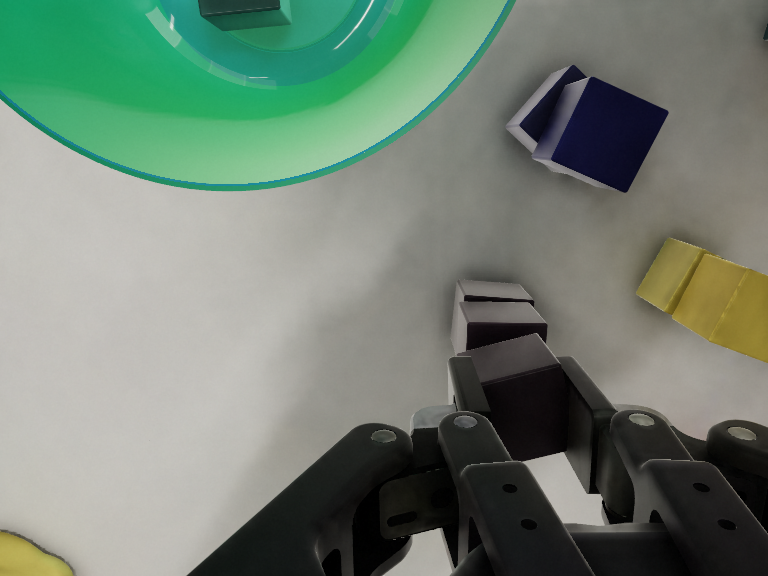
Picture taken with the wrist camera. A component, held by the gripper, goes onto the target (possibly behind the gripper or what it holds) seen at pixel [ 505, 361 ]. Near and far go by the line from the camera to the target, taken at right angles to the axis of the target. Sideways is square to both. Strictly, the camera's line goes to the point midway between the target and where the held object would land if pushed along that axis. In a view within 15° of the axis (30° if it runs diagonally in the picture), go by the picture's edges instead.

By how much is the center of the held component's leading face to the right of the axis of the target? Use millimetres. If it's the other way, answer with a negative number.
-2.8
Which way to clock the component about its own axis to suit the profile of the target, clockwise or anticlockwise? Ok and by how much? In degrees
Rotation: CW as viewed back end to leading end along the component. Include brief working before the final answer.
Across its leading end, its midline runs from [465, 390] to [545, 369]
Matched to the target, that would run from [463, 379] to [546, 380]
So it's rolled about 16° anticlockwise
Answer: clockwise, 16°
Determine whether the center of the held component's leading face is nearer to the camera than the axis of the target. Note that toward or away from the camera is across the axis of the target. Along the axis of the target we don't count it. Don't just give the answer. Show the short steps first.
Leading end at [505, 380], target at [505, 361]
Gap along the axis ≈ 8.2 mm
Pushed straight on, it lands at [500, 369]
Its miss has a component of 5.4 px further from the camera
Scale that way ≈ 2.88 px/mm
Offset = 5.4 / 2.88 = 1.9 mm
Answer: no
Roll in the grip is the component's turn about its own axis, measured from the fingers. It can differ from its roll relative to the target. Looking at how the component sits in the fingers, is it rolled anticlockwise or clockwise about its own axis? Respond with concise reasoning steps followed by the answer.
Across its leading end, its midline runs from [465, 390] to [545, 369]
Square in the fingers, that would run from [463, 380] to [546, 379]
So it's rolled about 15° anticlockwise
Answer: anticlockwise
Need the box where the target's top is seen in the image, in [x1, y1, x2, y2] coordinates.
[463, 322, 549, 398]
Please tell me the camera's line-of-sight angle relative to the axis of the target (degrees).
25°
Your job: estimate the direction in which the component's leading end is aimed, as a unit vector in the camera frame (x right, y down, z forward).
[0.01, -0.24, 0.97]
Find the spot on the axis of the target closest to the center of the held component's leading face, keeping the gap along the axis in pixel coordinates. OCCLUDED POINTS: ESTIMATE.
[511, 371]
